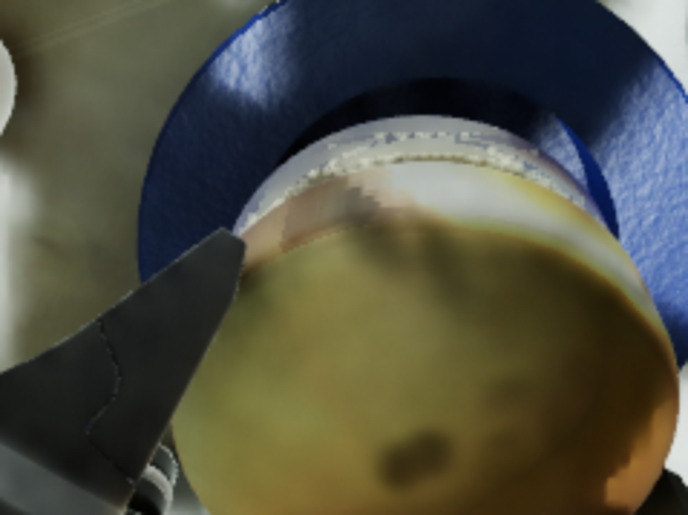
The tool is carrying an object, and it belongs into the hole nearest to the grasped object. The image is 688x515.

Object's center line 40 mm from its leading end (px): (428, 452)

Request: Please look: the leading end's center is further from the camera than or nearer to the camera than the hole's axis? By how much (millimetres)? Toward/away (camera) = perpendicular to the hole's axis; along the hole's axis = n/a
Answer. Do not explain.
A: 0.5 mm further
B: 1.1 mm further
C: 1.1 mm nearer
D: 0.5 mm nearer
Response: C
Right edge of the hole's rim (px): (618, 224)
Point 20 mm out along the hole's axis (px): (446, 303)

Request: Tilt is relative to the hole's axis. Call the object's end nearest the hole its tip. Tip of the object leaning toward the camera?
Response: Yes

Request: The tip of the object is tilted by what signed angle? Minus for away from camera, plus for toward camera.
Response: +9°
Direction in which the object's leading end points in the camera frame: [0.00, -0.31, 0.95]
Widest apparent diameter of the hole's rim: 372 px
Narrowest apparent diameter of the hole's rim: 346 px
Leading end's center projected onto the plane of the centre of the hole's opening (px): (414, 263)
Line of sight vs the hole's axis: 21 degrees
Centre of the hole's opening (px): (437, 263)
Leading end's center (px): (420, 300)
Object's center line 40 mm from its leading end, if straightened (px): (439, 413)
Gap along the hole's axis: 18.7 mm
